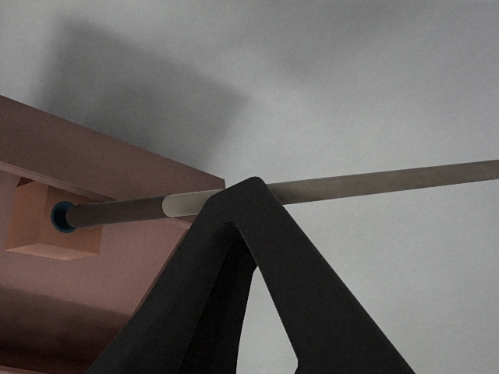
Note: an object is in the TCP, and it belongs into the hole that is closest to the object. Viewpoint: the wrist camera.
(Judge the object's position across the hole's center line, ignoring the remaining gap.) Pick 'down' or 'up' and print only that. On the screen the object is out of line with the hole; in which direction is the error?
down
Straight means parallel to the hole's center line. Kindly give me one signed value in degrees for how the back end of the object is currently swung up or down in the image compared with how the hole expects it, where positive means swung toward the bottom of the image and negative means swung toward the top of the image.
+4°
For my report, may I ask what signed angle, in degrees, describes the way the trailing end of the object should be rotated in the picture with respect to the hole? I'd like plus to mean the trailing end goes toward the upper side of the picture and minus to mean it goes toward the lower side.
+4°
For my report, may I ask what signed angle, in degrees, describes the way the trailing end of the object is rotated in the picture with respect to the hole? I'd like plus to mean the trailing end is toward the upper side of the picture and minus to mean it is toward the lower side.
-4°
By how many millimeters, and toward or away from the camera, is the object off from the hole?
2.9 mm toward the camera.
